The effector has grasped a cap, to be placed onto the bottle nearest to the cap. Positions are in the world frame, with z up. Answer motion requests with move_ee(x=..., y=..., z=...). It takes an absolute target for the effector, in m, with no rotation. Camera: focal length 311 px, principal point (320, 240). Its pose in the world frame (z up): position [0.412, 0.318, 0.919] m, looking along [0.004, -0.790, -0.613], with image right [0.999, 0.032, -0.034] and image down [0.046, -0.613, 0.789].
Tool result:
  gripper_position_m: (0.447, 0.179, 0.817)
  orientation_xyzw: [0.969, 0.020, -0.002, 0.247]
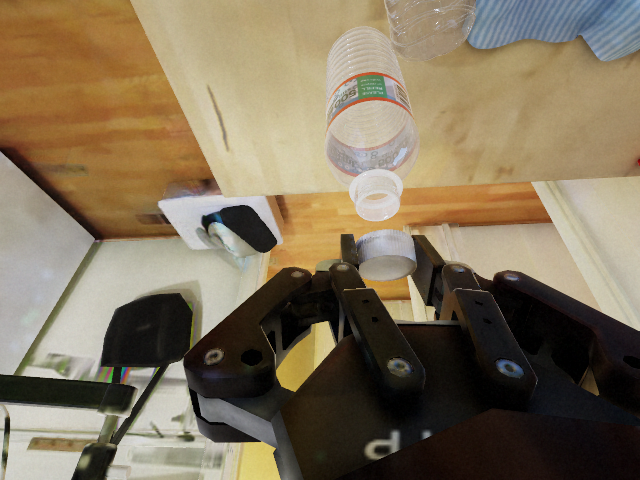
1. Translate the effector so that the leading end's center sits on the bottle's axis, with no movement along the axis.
move_ee(x=0.446, y=0.179, z=0.817)
